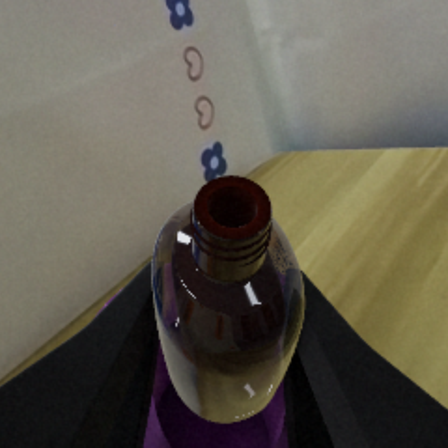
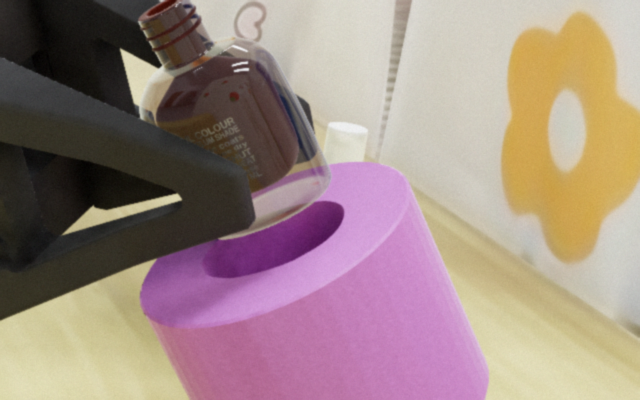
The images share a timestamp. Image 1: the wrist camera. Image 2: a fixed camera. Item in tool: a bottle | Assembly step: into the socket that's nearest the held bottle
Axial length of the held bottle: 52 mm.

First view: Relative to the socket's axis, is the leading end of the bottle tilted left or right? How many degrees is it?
1 degree right
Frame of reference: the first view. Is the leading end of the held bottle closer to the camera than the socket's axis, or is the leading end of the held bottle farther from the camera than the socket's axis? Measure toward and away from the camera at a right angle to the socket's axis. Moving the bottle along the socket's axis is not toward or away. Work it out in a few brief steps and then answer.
The first view: leading end at [220, 345], socket at [217, 381]
The second view: leading end at [272, 207], socket at [272, 238]
Let g be the gap along the axis, d the offset away from the first view's camera, and s the offset to the right in the first view
s ≈ -0.1 mm
In the first view it looks 7.2 mm out along the axis: 0.4 g + 0.92 d = 7.2
In the second view it looks 6.5 mm out along the axis: 0.92 g - 0.29 d - 0.27 s = 6.5
Solving: g = 8.4 mm, d = 4.2 mm
Answer: Farther
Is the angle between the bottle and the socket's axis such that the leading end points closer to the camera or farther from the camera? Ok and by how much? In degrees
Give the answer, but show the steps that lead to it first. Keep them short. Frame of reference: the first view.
If it were straight, the bottle would be seen about 27° from end-on
It's seen about 22° from end-on
Its rear end leans 27 - 22 = 5° closer to the camera, so its leading end points farther from the camera
Answer: 5 degrees farther
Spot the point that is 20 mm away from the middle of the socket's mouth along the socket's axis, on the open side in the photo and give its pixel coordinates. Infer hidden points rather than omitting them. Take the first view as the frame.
[222, 337]
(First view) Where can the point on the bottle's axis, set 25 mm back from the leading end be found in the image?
[225, 291]
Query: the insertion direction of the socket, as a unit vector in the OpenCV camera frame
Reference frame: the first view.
[-0.06, 0.78, 0.62]
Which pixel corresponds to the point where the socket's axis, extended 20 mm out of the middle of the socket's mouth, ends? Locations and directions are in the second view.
[237, 165]
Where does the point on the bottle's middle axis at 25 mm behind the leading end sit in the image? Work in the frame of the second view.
[220, 113]
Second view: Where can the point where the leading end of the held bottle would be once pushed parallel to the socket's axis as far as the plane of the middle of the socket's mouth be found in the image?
[286, 237]
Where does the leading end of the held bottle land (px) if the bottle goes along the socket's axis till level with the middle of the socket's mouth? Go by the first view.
[218, 362]
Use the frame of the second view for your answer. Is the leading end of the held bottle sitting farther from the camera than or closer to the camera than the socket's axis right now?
Closer
